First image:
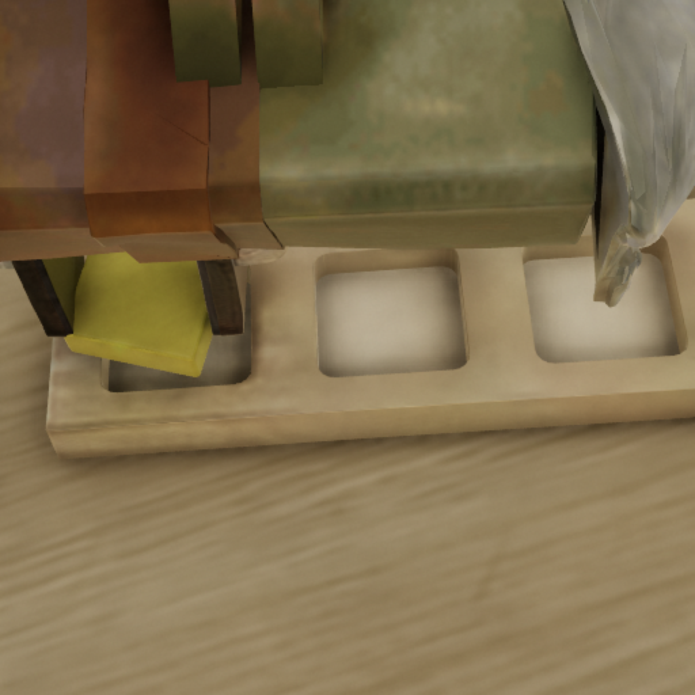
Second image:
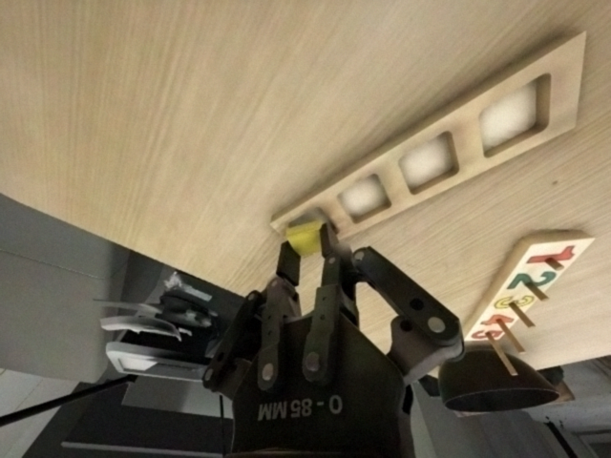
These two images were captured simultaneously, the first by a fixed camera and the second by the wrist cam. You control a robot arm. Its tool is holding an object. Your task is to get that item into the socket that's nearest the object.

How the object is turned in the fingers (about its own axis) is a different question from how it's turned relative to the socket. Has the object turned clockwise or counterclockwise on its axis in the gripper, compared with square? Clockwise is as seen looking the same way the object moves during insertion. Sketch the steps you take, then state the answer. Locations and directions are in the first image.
Across its leading end, its midline runs from (89, 296) to (217, 322)
Square in the fingers, that would run from (86, 311) to (220, 307)
So it's rolled about 14° clockwise
=> Clockwise
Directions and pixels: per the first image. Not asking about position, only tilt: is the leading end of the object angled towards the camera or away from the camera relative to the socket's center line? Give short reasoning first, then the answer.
Leading end at (152, 309)
10 mm back along its center line: (145, 290)
If it were straight, that would be at (146, 285)
The difference has a component of 4.9 px towards the camera
At about 3.54 px/mm, that's 4.9 / 3.54 = 1.4 mm
Its back end leans asin(1.4 / 10) = 8° that way, so its leading end points away from the camera
=> Away
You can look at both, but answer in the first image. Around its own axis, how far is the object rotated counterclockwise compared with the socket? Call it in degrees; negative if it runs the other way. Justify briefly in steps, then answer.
Across its leading end, its midline runs from (89, 296) to (217, 322)
Matched to the socket, that would run from (85, 314) to (220, 304)
So it's rolled about 17° clockwise
=> -17
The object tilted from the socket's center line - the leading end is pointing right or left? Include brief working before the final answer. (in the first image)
Leading end at (152, 309)
10 mm back along its center line: (145, 290)
If it were straight, that would be at (146, 285)
The difference has a component of 2.3 px left
At about 4.41 px/mm, that's 2.3 / 4.41 = 0.5 mm
Its back end leans asin(0.5 / 10) = 3° that way, so its leading end points right
=> Right
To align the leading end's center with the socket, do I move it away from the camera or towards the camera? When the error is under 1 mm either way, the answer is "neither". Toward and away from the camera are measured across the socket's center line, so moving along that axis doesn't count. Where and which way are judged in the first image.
Towards
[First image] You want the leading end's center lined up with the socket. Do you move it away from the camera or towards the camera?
Towards
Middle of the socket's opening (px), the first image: (176, 323)
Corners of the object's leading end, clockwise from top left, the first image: (107, 242), (234, 267), (200, 379), (69, 352)
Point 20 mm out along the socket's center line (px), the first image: (164, 274)
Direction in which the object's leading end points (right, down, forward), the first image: [0.05, 0.40, 0.91]
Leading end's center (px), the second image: (308, 234)
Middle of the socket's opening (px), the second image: (313, 228)
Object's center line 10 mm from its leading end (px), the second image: (309, 243)
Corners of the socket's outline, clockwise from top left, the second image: (285, 224), (318, 205), (340, 233), (308, 248)
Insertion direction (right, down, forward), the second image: [0.02, -0.61, 0.79]
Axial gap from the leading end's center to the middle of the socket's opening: 5.6 mm
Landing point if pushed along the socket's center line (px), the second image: (308, 230)
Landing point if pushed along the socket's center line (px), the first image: (156, 322)
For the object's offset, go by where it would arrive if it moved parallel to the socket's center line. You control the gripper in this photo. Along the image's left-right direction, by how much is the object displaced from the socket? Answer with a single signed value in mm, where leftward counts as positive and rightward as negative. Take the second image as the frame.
+4.3 mm
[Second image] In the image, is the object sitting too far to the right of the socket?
No
